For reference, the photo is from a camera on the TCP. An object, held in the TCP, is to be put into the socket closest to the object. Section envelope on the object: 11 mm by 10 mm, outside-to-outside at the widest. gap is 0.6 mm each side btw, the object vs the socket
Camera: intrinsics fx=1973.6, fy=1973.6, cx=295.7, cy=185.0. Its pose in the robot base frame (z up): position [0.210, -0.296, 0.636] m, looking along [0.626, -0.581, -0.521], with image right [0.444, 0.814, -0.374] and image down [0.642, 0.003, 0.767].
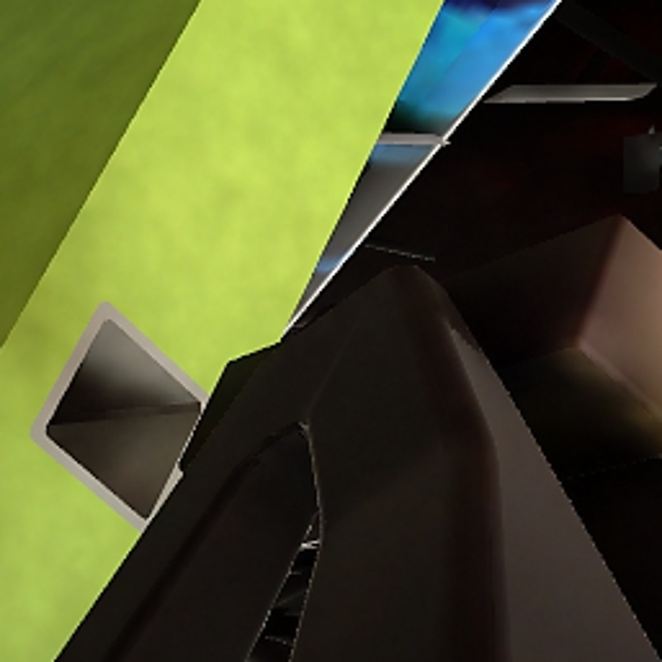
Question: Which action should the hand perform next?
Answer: Tilt the object's tail end 8.4 degrees toward the bottom of the picture and 5.4 degrees to the far side, pivoting on its leading end. Move the object 4 mm toward the top of the picture. Then slide it straight in.

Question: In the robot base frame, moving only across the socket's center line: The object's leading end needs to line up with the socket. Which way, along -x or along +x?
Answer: -x

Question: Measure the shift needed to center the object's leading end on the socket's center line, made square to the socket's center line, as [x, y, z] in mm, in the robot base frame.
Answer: [-2.3, -0.5, -2.6]

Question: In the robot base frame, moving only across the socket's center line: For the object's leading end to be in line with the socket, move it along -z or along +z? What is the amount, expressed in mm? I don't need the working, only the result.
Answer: -z, 3 mm

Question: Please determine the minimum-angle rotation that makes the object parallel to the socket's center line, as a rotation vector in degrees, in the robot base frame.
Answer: [3, 1, -9]

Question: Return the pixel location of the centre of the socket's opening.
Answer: (126, 418)

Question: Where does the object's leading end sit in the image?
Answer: (253, 455)

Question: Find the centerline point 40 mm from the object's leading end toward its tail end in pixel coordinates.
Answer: (656, 329)

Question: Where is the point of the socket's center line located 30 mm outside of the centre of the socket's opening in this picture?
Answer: (406, 393)

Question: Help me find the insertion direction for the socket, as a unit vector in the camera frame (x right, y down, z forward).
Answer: [-0.69, 0.14, 0.71]

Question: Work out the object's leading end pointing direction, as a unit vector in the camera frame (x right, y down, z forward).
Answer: [-0.61, 0.29, 0.74]

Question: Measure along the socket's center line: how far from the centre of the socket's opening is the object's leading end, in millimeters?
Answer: 14 mm

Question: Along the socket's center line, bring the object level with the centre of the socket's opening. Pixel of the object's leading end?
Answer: (132, 463)
